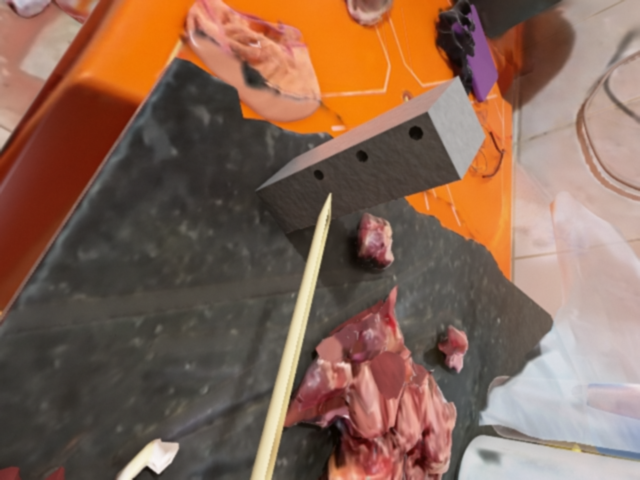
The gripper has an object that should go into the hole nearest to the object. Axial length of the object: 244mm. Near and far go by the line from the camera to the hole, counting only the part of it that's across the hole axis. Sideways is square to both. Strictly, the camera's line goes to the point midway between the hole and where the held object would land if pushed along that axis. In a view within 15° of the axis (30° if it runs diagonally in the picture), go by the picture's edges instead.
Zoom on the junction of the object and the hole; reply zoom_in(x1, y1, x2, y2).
zoom_in(260, 120, 390, 250)
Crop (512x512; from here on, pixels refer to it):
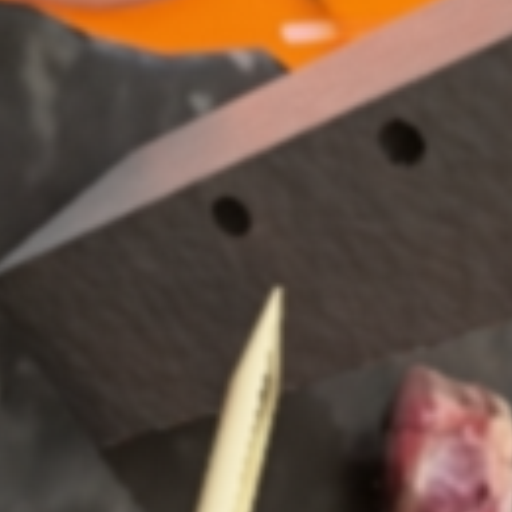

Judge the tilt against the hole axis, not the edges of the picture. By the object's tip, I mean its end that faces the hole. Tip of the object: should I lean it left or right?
Right.

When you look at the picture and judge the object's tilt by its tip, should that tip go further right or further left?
The tip should go further right.

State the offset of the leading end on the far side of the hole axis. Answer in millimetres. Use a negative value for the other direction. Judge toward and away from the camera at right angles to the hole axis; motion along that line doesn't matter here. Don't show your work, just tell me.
+2.6

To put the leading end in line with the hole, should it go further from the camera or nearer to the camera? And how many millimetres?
2.6 mm nearer

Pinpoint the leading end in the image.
[277, 289]

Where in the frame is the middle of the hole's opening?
[401, 143]

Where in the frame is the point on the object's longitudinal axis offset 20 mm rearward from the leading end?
[246, 420]

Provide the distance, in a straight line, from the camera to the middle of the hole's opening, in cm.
18.6 cm

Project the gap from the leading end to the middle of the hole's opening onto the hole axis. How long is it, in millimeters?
28.9 mm

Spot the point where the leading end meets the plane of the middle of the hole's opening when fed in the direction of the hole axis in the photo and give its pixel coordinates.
[396, 164]

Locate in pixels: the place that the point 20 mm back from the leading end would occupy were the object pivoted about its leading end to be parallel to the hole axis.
[178, 395]

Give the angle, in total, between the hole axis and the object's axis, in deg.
20
